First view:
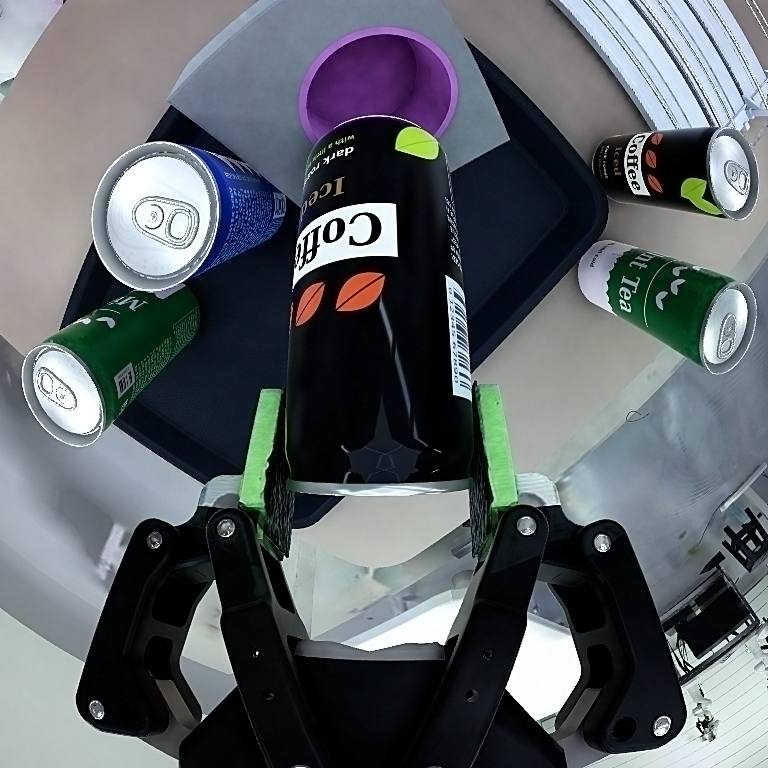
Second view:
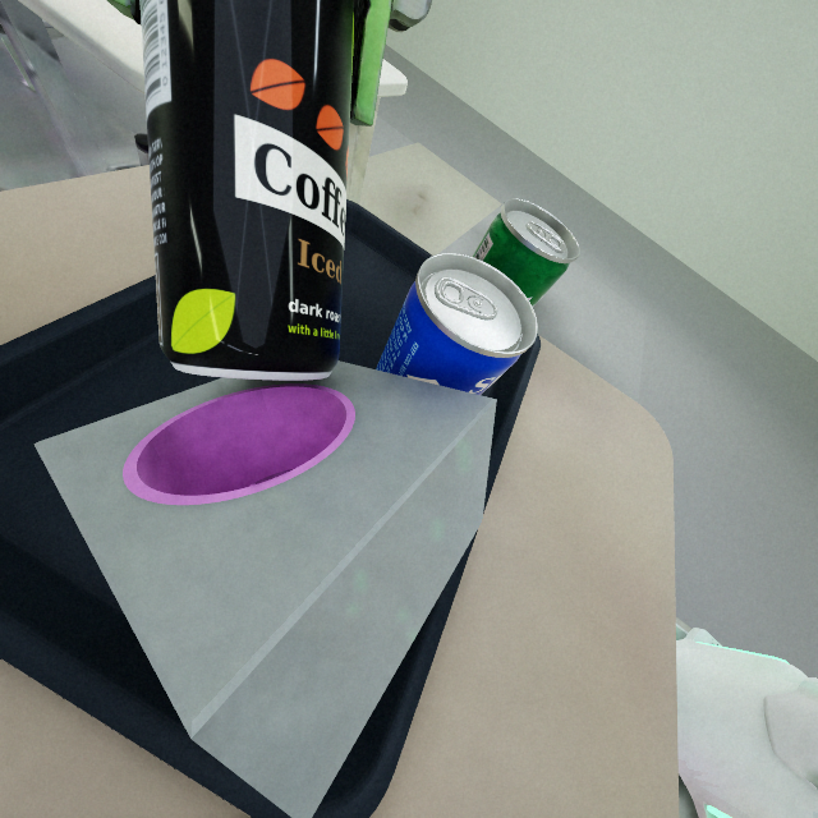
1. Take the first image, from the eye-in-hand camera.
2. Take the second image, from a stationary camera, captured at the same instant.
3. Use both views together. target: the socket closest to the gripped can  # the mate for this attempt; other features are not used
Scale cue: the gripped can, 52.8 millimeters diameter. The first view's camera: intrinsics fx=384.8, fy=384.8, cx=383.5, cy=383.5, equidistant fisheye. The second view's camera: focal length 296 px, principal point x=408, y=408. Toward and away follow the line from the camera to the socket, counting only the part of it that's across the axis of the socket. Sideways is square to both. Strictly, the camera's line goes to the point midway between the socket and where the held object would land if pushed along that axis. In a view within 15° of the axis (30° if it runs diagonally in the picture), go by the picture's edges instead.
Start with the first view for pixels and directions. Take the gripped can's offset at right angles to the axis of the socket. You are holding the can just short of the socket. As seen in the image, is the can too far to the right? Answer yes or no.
No

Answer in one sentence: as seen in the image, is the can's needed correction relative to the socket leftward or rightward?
Its needed correction is rightward.

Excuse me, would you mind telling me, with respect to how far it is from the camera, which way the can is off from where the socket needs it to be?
Too far from the camera

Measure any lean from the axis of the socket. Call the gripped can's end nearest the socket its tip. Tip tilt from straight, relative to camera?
7° toward the camera.

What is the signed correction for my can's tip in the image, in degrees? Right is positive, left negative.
-20°

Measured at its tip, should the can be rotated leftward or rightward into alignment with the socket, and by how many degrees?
Leftward, 20°

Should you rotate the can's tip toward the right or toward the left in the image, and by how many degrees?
Toward the left, 20°
